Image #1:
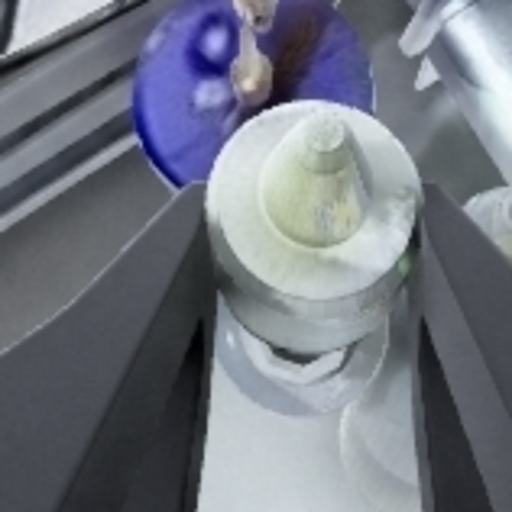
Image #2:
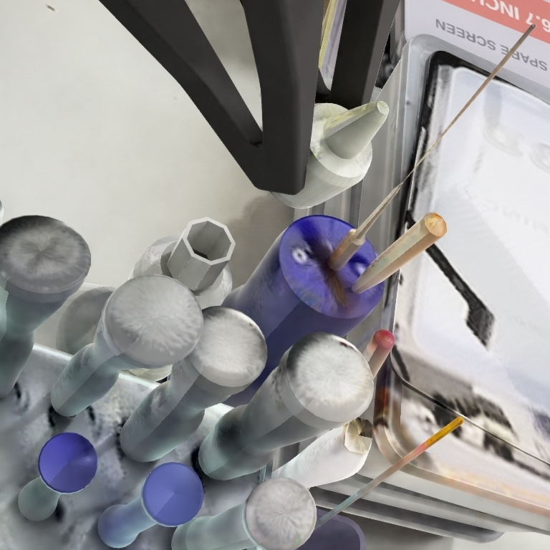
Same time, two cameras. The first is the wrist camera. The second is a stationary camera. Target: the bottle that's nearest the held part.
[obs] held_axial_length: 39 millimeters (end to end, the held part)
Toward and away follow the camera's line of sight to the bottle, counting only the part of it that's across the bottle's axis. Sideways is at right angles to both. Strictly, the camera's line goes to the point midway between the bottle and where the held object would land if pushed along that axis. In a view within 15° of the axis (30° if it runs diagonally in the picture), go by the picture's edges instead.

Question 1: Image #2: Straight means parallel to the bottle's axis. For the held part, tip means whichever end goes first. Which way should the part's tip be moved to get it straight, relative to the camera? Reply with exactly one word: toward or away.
toward

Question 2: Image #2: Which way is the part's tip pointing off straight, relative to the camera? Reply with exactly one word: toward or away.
away

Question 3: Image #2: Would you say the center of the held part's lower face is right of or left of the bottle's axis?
Right

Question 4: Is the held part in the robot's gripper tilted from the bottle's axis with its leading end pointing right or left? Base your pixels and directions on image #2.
Left

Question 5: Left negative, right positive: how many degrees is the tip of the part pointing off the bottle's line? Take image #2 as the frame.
-14°

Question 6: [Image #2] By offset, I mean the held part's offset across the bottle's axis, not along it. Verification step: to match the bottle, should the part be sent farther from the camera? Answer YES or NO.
YES

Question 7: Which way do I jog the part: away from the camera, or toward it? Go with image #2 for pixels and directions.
away
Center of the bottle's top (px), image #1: (299, 327)
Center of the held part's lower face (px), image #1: (308, 256)
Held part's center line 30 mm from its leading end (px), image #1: (313, 164)
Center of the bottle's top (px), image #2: (209, 240)
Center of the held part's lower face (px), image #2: (293, 170)
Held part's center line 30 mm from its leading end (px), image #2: (361, 124)
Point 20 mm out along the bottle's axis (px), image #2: (229, 207)
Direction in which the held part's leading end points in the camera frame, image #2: [-0.53, 0.26, 0.81]
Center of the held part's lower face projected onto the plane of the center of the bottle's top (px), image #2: (226, 266)
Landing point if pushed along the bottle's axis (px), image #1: (312, 263)
